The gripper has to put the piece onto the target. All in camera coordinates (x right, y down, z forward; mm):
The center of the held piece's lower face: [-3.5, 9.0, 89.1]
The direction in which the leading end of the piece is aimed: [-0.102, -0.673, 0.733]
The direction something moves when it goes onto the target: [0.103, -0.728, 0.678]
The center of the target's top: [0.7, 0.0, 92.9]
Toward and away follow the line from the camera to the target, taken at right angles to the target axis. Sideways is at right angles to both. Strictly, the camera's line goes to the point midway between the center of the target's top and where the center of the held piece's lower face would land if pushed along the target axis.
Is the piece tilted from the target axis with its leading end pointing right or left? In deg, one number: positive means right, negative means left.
-11
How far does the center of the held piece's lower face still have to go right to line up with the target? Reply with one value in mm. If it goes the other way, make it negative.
+2.9
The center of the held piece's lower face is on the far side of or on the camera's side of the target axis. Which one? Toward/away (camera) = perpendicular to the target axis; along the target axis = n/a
Far side
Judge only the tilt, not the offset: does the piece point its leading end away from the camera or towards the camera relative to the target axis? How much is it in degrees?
Away, 6°
